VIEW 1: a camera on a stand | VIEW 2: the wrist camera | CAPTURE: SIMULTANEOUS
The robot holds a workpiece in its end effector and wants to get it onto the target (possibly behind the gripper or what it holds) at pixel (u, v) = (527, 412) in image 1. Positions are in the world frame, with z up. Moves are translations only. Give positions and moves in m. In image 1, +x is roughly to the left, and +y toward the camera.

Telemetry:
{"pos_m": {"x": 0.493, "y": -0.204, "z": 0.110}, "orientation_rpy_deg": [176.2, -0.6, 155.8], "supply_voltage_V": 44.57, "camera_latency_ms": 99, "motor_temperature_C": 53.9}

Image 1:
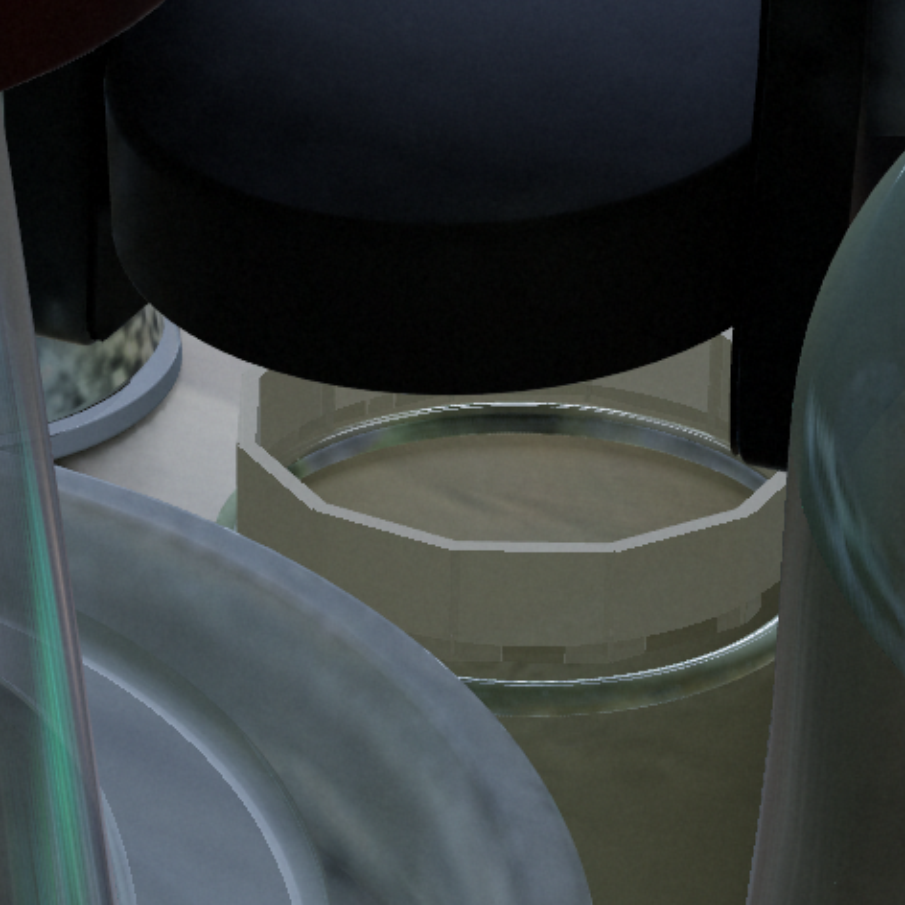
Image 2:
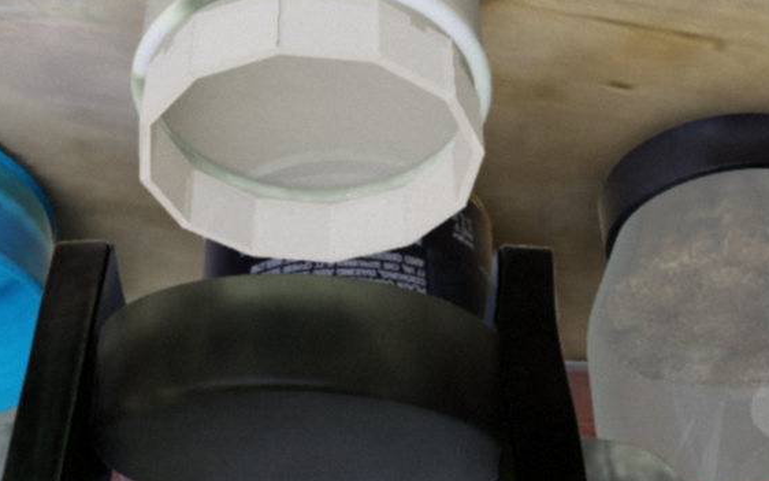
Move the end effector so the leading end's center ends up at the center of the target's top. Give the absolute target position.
{"x": 0.488, "y": -0.214, "z": 0.088}

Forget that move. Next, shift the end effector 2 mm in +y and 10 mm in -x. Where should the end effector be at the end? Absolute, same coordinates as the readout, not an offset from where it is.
{"x": 0.483, "y": -0.202, "z": 0.110}

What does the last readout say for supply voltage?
44.57 V
